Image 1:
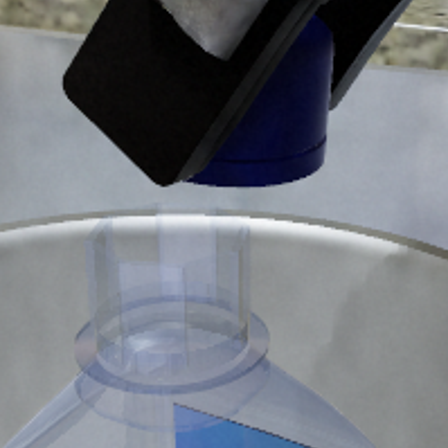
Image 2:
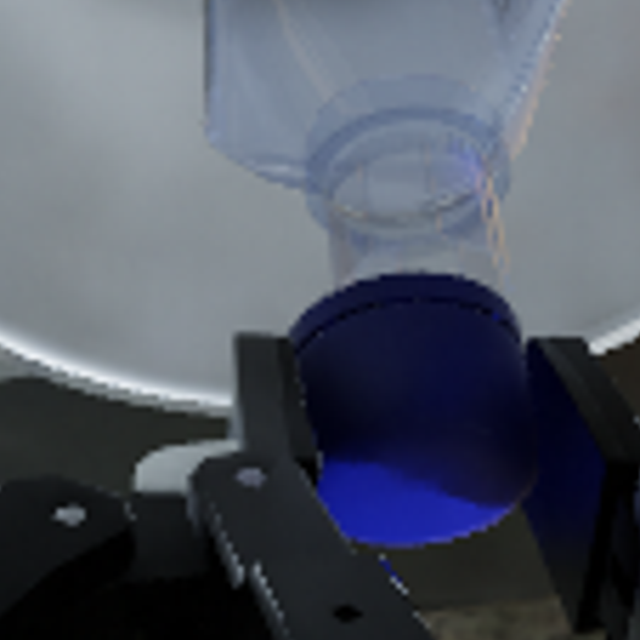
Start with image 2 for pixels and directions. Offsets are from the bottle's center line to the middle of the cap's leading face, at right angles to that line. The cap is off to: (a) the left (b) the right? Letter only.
a
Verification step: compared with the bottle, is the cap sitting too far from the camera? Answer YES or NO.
NO
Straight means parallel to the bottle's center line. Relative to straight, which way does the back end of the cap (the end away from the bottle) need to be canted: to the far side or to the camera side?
Far side
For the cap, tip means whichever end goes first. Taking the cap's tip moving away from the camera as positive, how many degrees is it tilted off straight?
4°
